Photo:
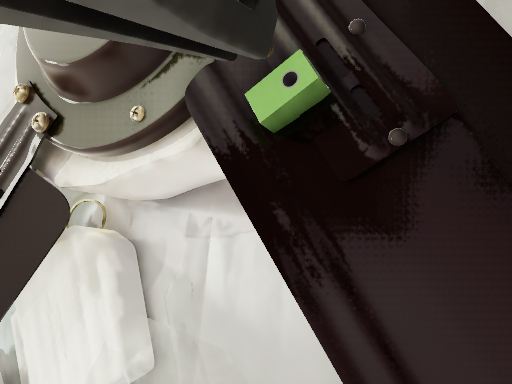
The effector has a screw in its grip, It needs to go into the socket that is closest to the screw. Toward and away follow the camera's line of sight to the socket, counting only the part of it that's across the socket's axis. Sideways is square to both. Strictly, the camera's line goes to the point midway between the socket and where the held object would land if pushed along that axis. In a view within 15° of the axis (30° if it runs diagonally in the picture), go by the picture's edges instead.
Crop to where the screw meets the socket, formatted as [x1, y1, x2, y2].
[230, 10, 330, 110]
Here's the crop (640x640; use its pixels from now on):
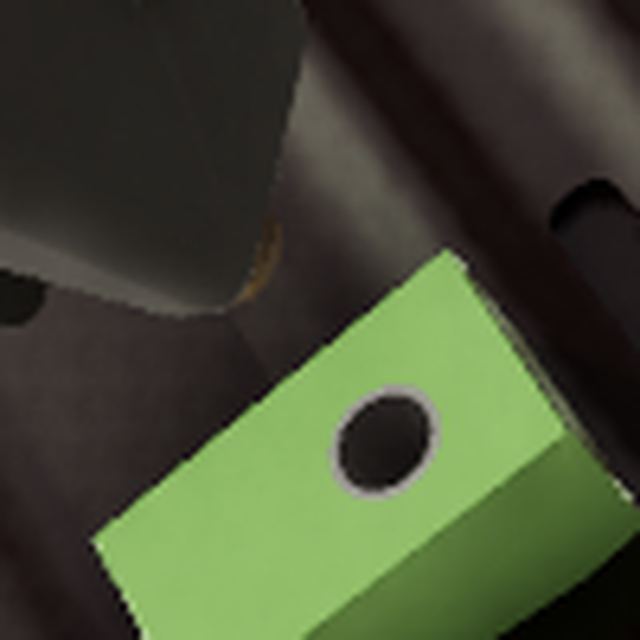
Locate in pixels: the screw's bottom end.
[243, 259]
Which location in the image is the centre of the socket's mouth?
[384, 442]
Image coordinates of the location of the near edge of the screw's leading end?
[272, 288]
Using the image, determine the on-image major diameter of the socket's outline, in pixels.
108
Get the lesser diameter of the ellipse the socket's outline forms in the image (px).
84
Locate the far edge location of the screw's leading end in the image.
[215, 230]
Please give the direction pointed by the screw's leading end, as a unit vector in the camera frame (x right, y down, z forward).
[0.52, 0.11, 0.85]
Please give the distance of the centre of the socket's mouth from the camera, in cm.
14.8 cm
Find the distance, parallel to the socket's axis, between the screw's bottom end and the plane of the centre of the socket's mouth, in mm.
17.5 mm
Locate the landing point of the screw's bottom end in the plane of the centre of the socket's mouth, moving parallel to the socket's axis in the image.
[391, 413]
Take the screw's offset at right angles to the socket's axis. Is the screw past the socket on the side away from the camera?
Yes
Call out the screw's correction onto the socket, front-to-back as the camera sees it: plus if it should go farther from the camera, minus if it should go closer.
-1.0 mm
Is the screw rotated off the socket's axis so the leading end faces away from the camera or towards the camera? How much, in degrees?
Hard to tell from this view: somewhere between 10° towards and 19° away. A closer look or another angle would help.
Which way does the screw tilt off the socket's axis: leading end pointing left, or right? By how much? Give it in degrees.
Unclear from this view: probably between 13° left and 16° right. A closer look or another angle would help.
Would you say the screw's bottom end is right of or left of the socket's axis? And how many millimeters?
1.3 mm right
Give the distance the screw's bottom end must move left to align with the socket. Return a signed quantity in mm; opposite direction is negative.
+1.3
